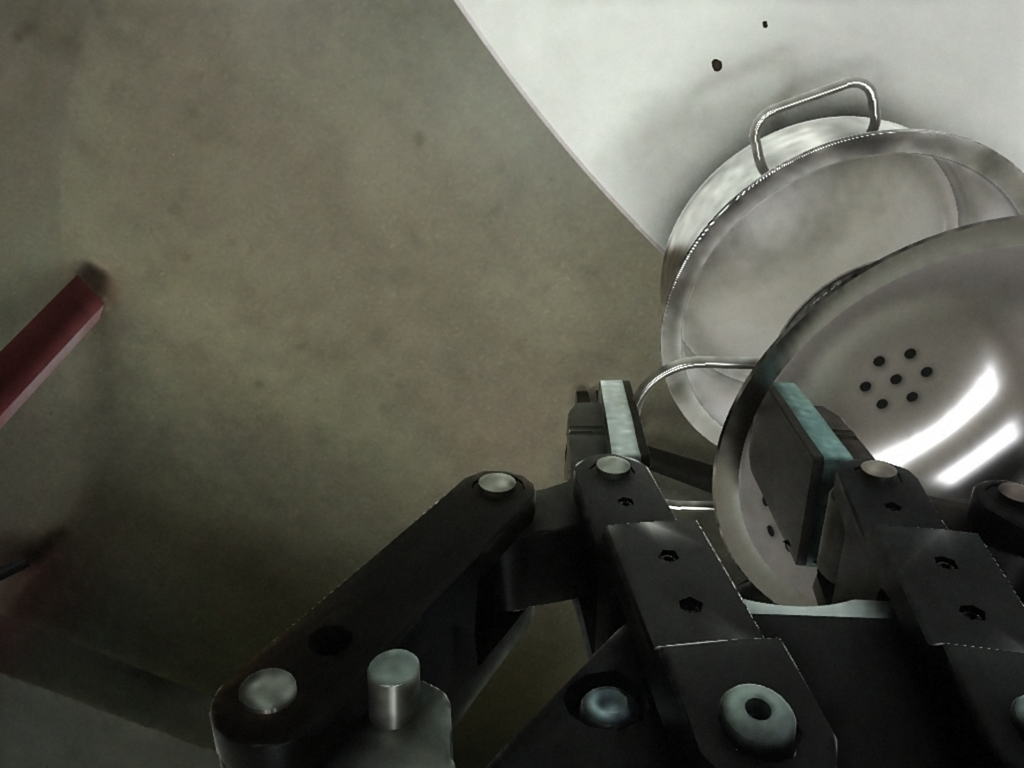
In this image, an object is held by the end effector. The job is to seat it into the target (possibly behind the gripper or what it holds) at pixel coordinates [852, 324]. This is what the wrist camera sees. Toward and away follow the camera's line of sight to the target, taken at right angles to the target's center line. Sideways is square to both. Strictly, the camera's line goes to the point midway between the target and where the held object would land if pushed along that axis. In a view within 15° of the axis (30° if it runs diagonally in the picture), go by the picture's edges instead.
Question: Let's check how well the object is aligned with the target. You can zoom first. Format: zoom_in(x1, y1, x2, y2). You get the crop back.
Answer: zoom_in(504, 60, 1024, 580)
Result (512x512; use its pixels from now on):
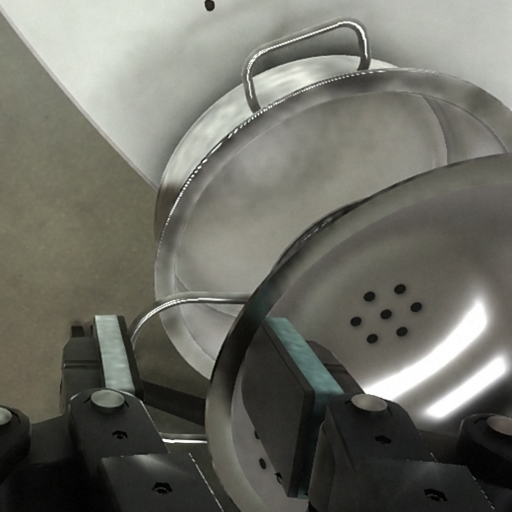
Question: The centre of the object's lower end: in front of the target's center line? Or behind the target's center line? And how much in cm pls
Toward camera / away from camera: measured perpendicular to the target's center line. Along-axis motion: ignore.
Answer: 0.2 cm behind
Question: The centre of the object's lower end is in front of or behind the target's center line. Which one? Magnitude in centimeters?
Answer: 0.2 cm behind
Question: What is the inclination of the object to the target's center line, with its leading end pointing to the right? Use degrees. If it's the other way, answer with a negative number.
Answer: -2
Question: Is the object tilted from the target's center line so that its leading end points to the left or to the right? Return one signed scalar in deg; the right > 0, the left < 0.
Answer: -2
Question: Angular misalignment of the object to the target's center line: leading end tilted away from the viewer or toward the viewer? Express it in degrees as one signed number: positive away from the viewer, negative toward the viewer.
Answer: 4
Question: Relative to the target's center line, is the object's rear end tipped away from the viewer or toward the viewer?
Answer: toward
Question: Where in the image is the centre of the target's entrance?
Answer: [343, 260]
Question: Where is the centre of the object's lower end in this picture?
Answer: [373, 300]
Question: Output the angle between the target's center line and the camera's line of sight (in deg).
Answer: 38
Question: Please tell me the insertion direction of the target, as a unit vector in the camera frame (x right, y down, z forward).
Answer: [-0.01, -0.56, 0.83]
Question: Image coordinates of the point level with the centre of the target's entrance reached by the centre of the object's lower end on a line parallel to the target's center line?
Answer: [345, 264]
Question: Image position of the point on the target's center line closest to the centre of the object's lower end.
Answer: [371, 295]
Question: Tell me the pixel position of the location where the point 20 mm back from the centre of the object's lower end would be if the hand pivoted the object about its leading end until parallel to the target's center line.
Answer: [410, 348]
